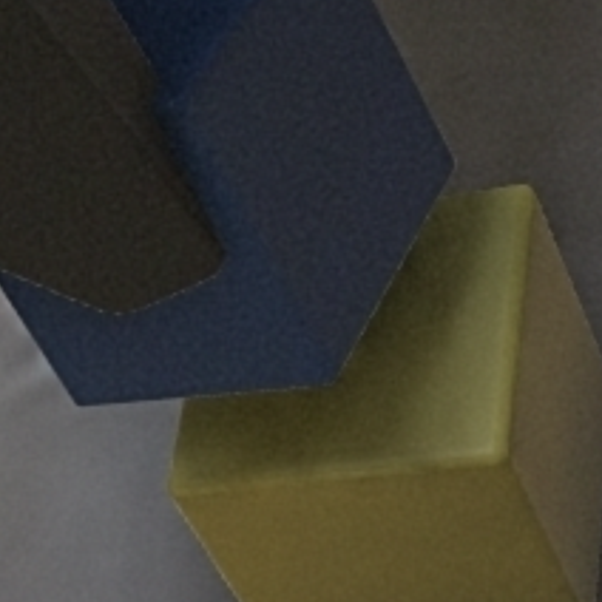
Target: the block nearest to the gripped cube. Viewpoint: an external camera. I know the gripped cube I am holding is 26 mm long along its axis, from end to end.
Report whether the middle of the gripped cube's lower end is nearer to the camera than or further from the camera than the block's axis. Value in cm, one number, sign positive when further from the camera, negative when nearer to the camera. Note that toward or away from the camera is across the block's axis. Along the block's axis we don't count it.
0.09
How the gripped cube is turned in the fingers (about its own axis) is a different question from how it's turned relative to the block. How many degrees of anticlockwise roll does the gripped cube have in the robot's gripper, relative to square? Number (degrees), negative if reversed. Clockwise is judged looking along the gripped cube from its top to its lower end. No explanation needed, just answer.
-13
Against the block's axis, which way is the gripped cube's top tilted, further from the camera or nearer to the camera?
further
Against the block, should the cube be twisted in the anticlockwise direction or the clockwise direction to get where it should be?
anticlockwise
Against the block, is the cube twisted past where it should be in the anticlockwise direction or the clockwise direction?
clockwise
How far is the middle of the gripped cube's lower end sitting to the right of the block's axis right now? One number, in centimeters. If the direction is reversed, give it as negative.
-0.38
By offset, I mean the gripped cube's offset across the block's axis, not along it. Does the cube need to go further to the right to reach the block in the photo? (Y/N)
Y
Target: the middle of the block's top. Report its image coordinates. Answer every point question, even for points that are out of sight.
(346, 334)
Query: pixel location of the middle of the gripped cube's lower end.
(266, 289)
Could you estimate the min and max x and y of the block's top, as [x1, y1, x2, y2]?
[159, 175, 534, 492]
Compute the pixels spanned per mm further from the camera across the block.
9.2
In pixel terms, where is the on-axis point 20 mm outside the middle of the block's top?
(261, 169)
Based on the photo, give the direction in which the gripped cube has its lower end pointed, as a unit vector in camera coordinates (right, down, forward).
[0.52, 0.70, 0.48]
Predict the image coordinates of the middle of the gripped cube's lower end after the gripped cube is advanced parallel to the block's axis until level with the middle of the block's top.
(298, 349)
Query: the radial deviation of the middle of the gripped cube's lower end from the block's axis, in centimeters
0.40 cm
